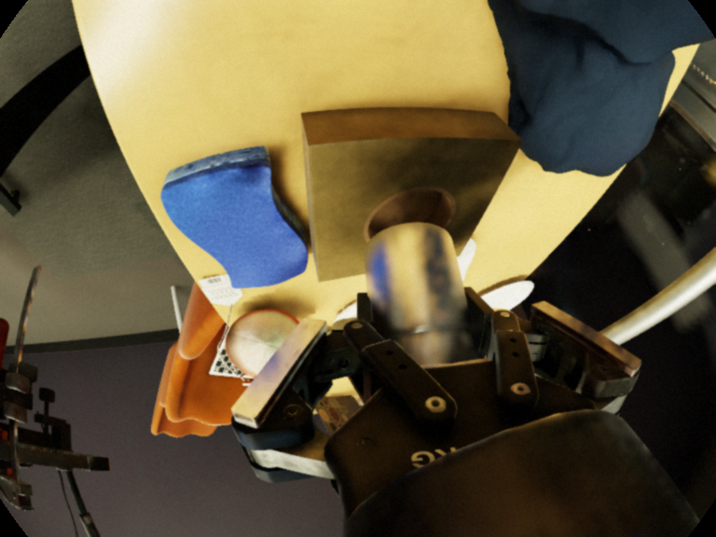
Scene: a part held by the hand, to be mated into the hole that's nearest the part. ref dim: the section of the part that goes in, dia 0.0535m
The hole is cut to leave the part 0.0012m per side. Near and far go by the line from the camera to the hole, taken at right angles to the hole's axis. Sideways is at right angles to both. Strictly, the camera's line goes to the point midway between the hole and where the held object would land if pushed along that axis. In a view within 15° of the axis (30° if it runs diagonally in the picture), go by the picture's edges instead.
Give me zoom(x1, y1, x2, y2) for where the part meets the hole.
zoom(230, 140, 530, 440)
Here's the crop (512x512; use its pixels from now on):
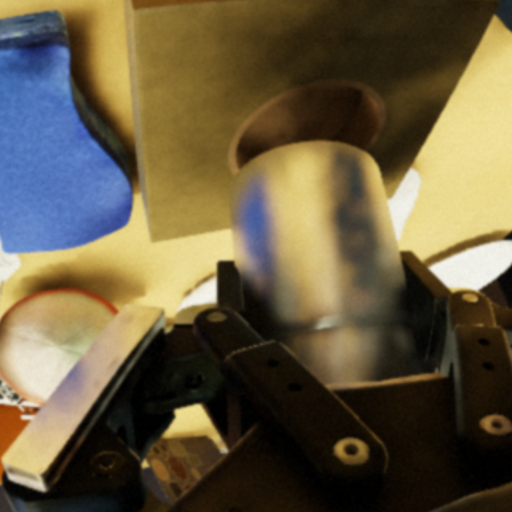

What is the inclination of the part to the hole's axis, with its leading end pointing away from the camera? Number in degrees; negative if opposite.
-5

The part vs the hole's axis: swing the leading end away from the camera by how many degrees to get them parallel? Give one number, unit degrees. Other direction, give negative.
5

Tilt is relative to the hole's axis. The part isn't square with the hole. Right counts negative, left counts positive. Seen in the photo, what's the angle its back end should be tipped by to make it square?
-12°

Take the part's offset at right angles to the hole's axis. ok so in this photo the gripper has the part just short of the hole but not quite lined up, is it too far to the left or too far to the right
too far to the left

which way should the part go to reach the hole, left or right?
right
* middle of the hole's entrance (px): (309, 141)
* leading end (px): (302, 173)
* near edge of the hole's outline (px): (290, 95)
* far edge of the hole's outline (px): (323, 177)
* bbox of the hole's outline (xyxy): [236, 85, 378, 186]
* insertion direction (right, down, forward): [-0.24, -0.83, 0.50]
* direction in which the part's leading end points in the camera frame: [-0.08, -0.92, 0.38]
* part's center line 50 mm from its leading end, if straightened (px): (354, 302)
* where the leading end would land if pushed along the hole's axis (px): (291, 147)
